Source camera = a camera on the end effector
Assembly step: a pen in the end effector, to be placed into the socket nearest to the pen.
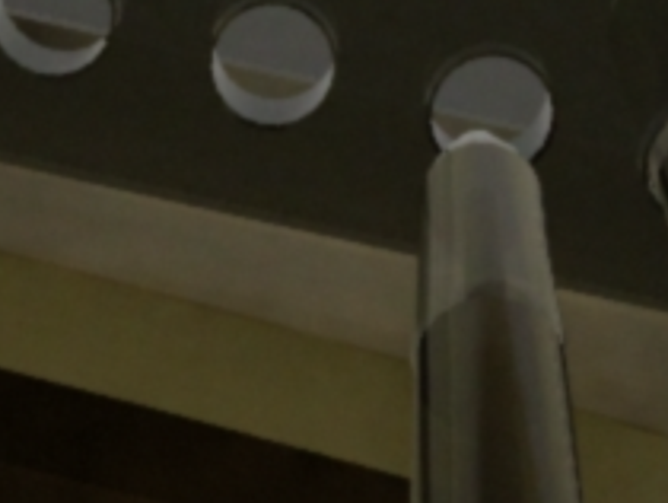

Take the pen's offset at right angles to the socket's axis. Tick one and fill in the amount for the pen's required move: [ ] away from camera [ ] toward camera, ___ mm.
Toward camera, 2.1 mm

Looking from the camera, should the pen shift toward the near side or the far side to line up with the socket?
Near side

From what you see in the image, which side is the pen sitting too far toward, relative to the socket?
The left

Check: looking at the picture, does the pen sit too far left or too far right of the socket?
Too far left

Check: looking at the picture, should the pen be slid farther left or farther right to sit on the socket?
Farther right
